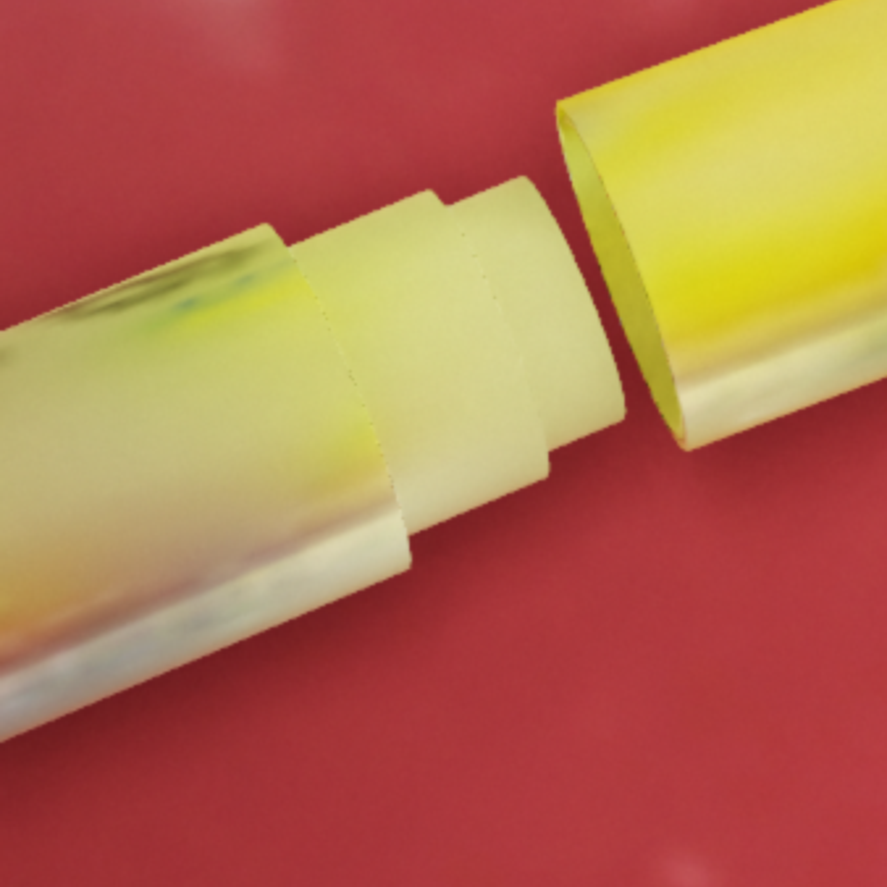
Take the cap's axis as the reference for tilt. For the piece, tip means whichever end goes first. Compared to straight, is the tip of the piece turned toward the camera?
No
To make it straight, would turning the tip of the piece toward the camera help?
Yes
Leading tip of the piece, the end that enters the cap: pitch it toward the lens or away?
Toward the lens
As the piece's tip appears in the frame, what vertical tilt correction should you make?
Tip tilted down
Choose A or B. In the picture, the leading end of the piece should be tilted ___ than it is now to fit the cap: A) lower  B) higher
A
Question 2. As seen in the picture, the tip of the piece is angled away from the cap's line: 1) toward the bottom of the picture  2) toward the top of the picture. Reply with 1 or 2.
2
